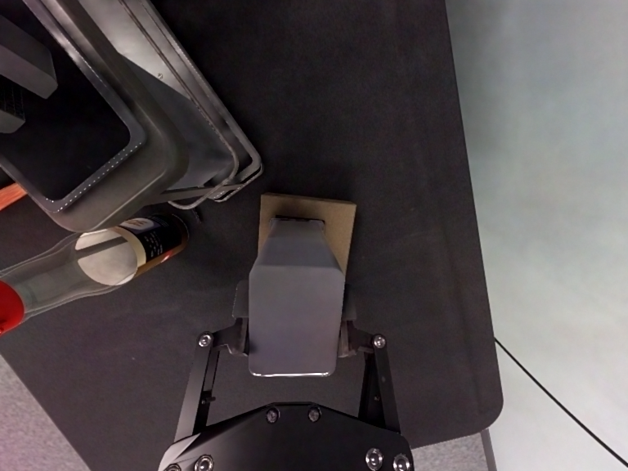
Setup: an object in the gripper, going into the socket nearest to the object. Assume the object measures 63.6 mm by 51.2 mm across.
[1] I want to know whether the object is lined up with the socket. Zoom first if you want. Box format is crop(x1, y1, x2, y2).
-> crop(220, 190, 390, 360)
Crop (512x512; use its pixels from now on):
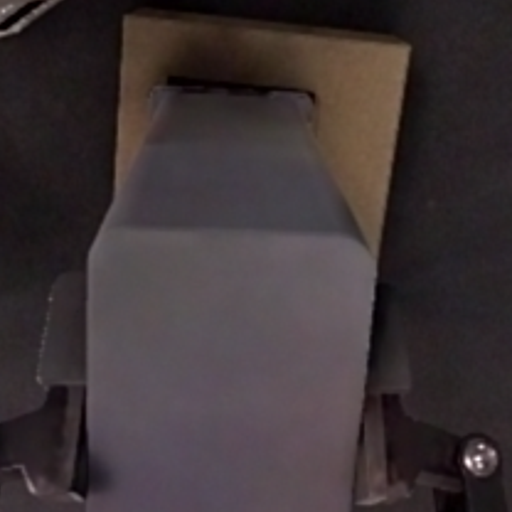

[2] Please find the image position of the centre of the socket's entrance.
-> (229, 181)

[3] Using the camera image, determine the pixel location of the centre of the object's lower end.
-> (227, 186)

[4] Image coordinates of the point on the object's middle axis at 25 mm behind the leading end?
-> (227, 211)

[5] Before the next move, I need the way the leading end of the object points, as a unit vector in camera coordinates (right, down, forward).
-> [-0.08, -0.22, 0.97]

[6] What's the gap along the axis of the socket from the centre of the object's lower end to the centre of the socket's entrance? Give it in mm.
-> Can't tell exactly from this far: probably 0 to 9 mm. A closer look would settle it.

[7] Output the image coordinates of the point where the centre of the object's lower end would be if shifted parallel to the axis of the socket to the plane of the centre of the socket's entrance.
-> (227, 182)

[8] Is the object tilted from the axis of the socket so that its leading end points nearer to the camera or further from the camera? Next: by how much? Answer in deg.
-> 2° further

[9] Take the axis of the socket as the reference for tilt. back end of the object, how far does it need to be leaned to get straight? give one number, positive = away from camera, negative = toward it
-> +2°

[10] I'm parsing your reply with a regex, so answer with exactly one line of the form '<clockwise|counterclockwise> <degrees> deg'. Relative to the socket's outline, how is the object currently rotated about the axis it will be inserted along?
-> counterclockwise 2 deg

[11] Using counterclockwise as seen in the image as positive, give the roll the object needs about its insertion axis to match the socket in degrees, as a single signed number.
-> -2
